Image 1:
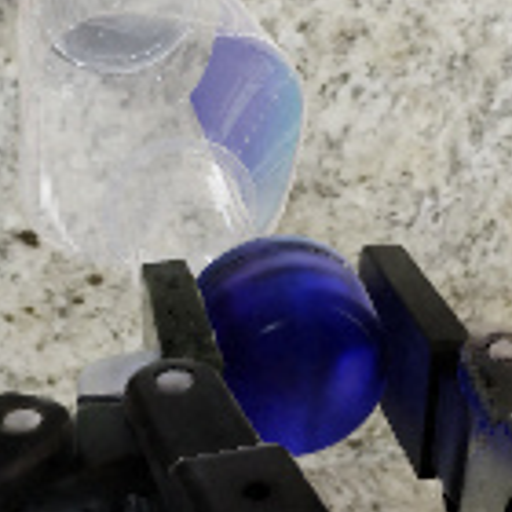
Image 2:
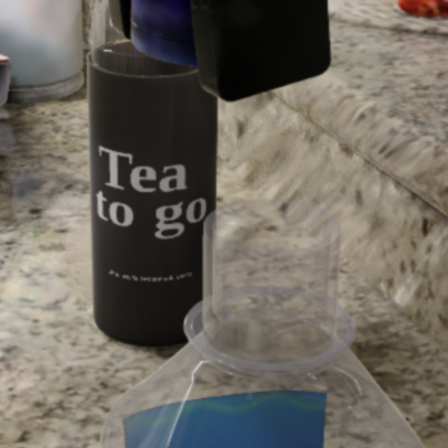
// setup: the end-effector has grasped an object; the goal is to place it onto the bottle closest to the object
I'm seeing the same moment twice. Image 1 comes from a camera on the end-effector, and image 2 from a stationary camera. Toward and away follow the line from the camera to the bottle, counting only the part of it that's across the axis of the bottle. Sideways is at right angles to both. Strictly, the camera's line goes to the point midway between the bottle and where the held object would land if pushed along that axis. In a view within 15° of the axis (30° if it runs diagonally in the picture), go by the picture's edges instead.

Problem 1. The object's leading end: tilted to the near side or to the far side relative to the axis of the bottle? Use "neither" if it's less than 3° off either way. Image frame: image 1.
neither
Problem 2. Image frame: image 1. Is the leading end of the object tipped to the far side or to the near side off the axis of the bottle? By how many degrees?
0°
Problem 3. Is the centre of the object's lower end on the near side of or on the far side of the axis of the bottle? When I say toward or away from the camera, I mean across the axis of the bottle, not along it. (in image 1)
near side
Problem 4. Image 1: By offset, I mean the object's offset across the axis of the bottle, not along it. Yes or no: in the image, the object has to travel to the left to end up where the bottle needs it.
Yes
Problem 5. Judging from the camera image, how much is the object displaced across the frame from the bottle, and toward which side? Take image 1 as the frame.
9.5 mm toward the right
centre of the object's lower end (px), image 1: [273, 317]
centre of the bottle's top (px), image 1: [195, 258]
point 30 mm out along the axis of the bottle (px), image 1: [221, 346]
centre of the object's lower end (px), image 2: [218, 39]
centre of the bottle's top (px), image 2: [272, 225]
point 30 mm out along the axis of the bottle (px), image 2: [278, 68]
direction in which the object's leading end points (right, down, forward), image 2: [0.01, 0.89, 0.45]
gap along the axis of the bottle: 34.3 mm
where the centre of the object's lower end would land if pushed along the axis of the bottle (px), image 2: [215, 218]
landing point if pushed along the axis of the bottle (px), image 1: [234, 219]
